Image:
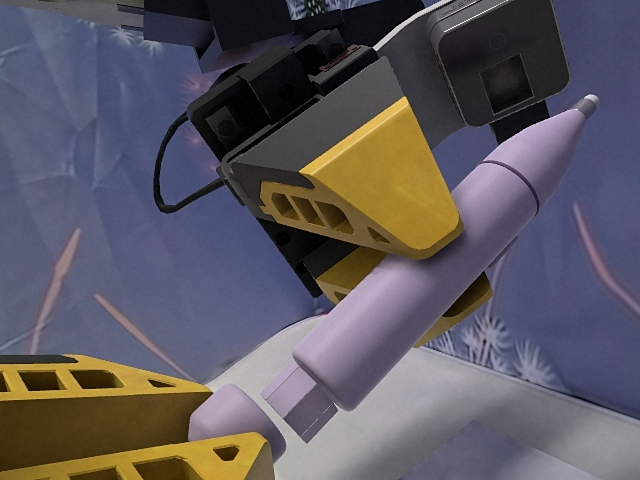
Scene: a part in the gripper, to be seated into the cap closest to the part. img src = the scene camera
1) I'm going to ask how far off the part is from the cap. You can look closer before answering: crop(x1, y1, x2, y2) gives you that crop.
crop(170, 160, 490, 480)
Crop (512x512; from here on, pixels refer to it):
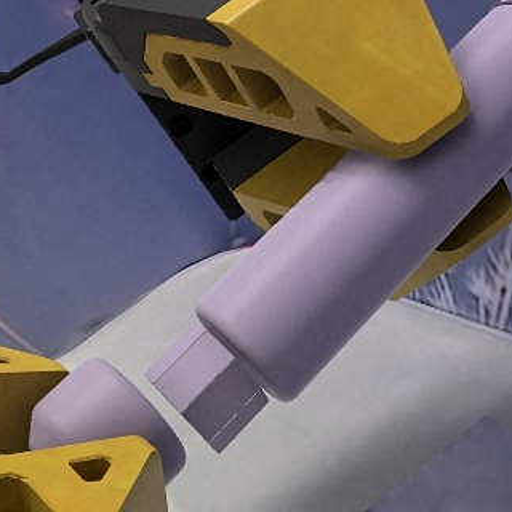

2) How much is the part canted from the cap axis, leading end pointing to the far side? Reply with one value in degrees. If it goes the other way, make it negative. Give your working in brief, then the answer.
Leading end at (180, 414)
50 mm back along its center line: (392, 196)
If it were straight, that would be at (381, 210)
The difference has a component of 21.1 px to the near side
At about 2.66 px/mm, that's 21.1 / 2.66 = 7.9 mm
Its back end leans asin(7.9 / 50) = 9° that way, so its leading end points to the far side
=> 9

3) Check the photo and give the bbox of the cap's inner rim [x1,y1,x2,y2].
[99, 360, 183, 452]

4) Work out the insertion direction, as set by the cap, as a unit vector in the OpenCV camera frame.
[-0.69, 0.60, -0.41]

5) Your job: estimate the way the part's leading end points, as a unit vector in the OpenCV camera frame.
[-0.70, 0.66, -0.26]

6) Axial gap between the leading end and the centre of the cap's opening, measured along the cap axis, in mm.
4.3 mm

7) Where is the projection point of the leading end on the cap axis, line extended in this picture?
(161, 385)

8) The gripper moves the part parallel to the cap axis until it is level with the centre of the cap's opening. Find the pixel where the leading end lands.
(160, 434)
